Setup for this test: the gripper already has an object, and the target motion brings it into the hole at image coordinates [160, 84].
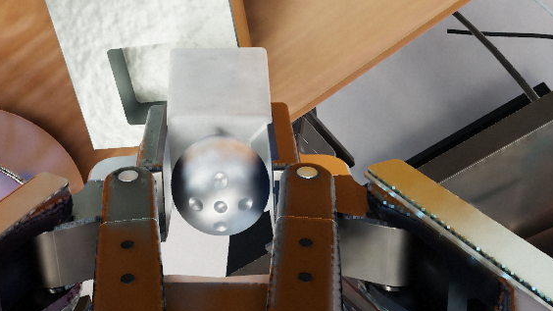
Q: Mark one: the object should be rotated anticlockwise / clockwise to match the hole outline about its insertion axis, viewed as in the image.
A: anticlockwise
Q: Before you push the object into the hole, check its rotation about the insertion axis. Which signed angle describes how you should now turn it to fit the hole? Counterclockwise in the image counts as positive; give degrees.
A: +9.6°
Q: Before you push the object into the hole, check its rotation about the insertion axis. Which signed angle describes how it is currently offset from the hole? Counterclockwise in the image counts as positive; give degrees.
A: -9.6°
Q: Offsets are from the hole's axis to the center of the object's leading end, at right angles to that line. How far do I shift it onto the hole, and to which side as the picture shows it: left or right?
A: 22.2 mm to the left
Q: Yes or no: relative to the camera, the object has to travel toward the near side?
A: No
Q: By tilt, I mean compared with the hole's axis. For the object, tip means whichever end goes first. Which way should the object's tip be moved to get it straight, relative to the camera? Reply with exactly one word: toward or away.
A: toward
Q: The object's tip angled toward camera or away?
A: away
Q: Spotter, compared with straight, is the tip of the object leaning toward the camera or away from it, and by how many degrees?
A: Away from the camera, 14.2°
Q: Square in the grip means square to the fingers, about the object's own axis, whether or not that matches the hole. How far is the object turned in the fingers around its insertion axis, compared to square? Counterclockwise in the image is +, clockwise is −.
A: -1.5°
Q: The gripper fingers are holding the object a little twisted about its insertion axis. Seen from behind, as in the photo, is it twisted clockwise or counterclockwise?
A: Clockwise
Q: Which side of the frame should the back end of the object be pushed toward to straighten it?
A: Left
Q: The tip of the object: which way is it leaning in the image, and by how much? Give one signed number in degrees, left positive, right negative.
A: 3.2°
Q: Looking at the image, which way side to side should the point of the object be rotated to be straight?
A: Right
